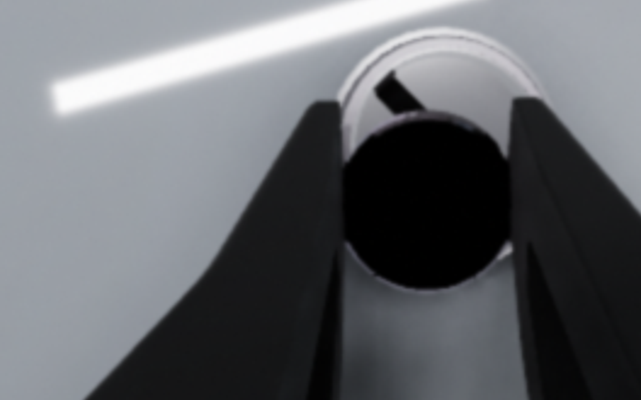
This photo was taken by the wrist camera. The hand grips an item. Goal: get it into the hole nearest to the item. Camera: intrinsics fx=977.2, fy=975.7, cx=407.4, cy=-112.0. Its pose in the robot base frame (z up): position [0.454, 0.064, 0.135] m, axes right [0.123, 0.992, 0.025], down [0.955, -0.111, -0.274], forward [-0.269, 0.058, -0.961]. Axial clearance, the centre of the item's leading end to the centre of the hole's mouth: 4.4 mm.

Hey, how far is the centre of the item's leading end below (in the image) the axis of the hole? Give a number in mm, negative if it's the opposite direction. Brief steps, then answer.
Leading end at (426, 194), hole at (447, 144)
Gap along the axis ≈ 4.4 mm
Pushed straight in, it lands at (424, 193)
Its miss has a component of 48.8 px toward the bottom of the picture
Scale that way ≈ 8.79 px/mm
Offset = 48.8 / 8.79 = 5.6 mm
Answer: +5.6
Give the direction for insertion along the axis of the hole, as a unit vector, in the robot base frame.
[0.00, 0.00, -1.00]
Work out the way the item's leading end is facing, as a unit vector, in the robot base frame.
[-0.32, 0.04, -0.95]
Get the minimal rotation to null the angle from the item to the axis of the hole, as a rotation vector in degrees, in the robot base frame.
[-2, -19, 0]
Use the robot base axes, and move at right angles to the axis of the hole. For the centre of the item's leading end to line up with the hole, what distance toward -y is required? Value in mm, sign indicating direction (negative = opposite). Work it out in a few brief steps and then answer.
Move to the right ≈ 2.7 mm, along [0.12, 0.99, 0.00]
Move toward the bottom of the picture ≈ -5.5 mm, along [0.99, -0.12, 0.00]
y: 2.7 × 0.99 + -5.5 × -0.12 = 3.3 mm
Answer: -3.3
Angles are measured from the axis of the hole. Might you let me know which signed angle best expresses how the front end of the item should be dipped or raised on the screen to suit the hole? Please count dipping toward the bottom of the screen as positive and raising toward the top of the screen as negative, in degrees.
+19°
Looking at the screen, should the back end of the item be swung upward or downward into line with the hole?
upward
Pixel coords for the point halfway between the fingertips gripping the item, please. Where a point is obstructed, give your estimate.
(425, 140)
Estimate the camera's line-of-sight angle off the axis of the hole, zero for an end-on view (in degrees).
4°
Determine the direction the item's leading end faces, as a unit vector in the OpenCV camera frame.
[-0.02, -0.05, 1.00]
